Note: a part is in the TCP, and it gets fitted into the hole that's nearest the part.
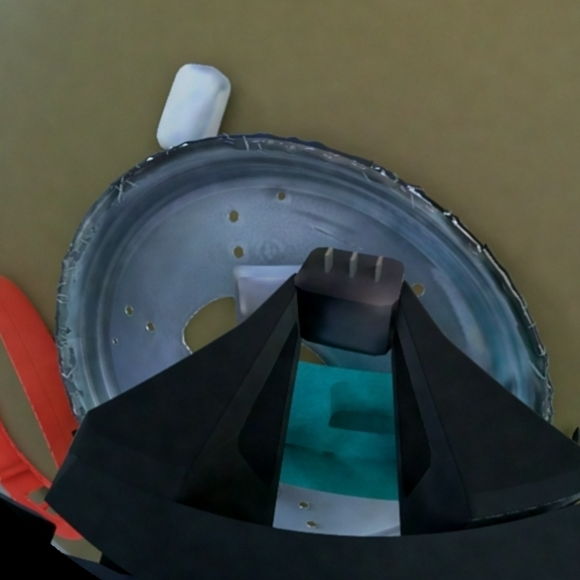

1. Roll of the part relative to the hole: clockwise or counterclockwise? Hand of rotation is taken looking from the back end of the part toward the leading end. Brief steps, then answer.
Across its leading end, its midline runs from (306, 315) to (394, 333)
Matched to the hole, that would run from (305, 317) to (394, 330)
So it's rolled about 4° clockwise
Answer: clockwise
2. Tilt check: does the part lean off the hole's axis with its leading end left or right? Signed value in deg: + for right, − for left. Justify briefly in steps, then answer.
Leading end at (349, 324)
20 mm back along its center line: (350, 277)
If it were straight, that would be at (351, 268)
The difference has a component of 0.8 px right
At about 3.54 px/mm, that's 0.8 / 3.54 = 0.2 mm
Its back end leans asin(0.2 / 20) = 1° that way, so its leading end points left
Answer: -1
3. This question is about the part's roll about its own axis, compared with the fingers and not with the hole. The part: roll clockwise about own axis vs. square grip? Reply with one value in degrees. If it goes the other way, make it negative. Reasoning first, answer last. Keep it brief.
Across its leading end, its midline runs from (306, 315) to (394, 333)
Square in the fingers, that would run from (303, 321) to (395, 326)
So it's rolled about 11° clockwise
Answer: 11
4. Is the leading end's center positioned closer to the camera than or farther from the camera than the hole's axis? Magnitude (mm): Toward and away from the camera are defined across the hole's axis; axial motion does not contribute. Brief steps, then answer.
Leading end at (349, 324), hole at (371, 407)
Gap along the axis ≈ 27.5 mm
Pushed straight in, it lands at (347, 386)
Its miss has a component of 19.6 px farther from the camera
Scale that way ≈ 1.98 px/mm
Offset = 19.6 / 1.98 = 9.9 mm
Answer: farther, 9.9 mm
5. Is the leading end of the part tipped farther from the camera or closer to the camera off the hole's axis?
farther
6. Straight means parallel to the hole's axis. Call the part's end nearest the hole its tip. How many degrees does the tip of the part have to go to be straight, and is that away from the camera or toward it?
13°, toward the camera
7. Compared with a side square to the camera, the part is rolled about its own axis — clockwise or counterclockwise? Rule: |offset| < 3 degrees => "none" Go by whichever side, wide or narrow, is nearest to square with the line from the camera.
clockwise
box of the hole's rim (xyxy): [317, 379, 419, 436]
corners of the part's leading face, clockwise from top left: (316, 294), (399, 310), (388, 358), (294, 337)
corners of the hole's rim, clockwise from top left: (332, 379), (419, 388), (418, 436), (317, 424)
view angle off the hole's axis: 43 degrees
